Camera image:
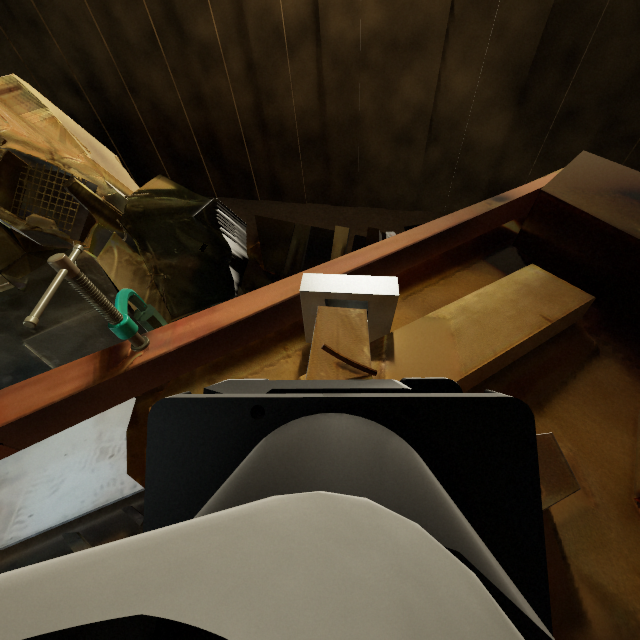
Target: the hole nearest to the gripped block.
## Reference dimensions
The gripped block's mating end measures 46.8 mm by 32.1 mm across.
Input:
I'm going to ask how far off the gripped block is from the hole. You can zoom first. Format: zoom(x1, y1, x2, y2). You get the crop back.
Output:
zoom(250, 190, 500, 440)
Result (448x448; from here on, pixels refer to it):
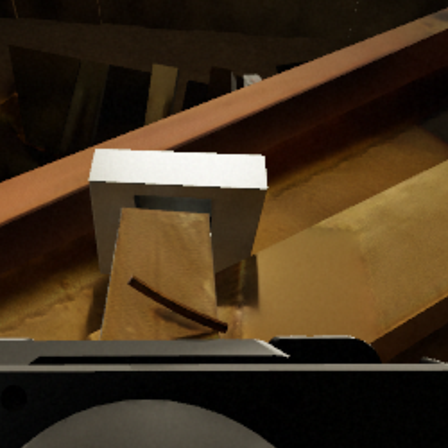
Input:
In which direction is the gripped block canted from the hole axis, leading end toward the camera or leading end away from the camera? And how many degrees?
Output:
13 degrees away
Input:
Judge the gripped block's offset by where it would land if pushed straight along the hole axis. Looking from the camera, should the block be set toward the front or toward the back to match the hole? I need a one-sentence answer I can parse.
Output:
It should be set toward the back.
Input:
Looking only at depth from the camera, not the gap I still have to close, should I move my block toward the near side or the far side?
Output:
Toward the far side.
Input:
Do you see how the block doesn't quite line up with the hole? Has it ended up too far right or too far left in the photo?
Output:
It's ended up too far left.
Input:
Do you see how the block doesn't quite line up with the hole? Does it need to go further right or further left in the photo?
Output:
It needs to go further right.
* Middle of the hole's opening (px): (173, 216)
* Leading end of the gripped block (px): (166, 235)
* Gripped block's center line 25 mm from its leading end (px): (164, 266)
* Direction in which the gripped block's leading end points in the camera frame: [0.11, -0.59, 0.80]
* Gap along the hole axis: 37 mm
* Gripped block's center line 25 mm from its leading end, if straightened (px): (163, 274)
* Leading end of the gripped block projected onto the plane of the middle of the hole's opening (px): (169, 184)
